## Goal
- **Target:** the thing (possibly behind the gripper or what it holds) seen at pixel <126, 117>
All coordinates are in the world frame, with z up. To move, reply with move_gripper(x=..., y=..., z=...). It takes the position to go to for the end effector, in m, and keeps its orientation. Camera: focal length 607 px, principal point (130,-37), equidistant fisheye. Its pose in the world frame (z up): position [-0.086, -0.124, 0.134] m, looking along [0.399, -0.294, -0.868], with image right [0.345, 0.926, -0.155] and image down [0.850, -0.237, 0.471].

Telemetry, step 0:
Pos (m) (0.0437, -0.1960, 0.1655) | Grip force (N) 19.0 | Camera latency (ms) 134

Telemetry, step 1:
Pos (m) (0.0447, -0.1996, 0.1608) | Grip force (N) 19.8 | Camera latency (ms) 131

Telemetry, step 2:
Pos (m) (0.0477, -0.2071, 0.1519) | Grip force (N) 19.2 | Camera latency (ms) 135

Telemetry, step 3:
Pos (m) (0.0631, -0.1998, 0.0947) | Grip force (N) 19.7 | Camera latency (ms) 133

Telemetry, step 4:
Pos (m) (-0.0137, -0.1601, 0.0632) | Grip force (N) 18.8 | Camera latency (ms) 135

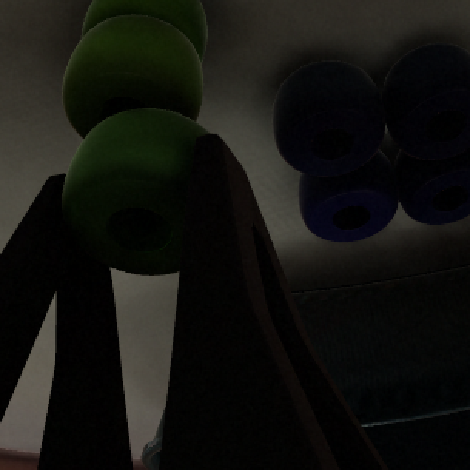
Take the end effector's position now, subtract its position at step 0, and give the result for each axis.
(-0.0574, 0.0359, -0.1023)
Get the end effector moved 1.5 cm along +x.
move_gripper(x=0.0013, y=-0.1601, z=0.0632)
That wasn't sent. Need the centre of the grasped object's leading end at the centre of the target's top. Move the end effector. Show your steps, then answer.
Now at (-0.0137, -0.1601, 0.0632)
Move by (-0.0043, -0.0057, -0.0086)
x: -0.0137 - 0.0043 = -0.0180
y: -0.1601 - 0.0057 = -0.1658
z: 0.0632 - 0.0086 = 0.0546
So: move_gripper(x=-0.0180, y=-0.1658, z=0.0546)
